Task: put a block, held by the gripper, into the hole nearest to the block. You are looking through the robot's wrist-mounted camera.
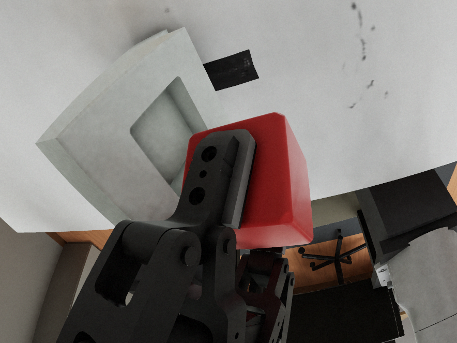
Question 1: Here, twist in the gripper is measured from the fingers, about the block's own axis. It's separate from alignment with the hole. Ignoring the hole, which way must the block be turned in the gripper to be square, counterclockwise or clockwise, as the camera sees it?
It must be turned clockwise in the gripper.
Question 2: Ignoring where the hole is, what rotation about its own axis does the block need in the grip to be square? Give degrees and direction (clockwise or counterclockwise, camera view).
2° clockwise
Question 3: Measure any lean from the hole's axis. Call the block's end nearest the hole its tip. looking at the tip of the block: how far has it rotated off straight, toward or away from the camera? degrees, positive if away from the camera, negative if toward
-4°
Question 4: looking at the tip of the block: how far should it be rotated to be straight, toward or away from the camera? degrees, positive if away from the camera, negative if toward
+4°
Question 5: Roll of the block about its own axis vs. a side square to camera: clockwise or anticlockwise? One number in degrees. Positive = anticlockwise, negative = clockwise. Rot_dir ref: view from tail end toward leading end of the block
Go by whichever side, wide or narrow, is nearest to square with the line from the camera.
-24
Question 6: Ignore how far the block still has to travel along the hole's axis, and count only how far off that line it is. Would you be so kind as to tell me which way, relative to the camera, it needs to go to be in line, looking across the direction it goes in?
Away from the camera
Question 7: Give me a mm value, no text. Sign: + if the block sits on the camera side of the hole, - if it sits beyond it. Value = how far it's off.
4
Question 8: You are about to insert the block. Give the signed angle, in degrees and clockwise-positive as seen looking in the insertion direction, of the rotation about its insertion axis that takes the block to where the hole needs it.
+17°
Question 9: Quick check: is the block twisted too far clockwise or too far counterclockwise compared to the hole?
counterclockwise
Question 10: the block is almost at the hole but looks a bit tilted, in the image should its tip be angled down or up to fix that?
its tip should be angled up.
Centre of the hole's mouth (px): [178, 135]
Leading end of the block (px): [208, 196]
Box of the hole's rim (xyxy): [127, 74, 213, 199]
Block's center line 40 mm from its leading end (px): [285, 184]
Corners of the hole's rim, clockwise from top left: [178, 74], [213, 139], [181, 199], [127, 130]
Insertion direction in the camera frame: [-0.88, 0.05, 0.46]
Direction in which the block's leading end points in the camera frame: [-0.90, 0.20, 0.38]
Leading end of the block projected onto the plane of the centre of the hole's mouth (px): [175, 194]
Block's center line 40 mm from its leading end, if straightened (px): [284, 199]
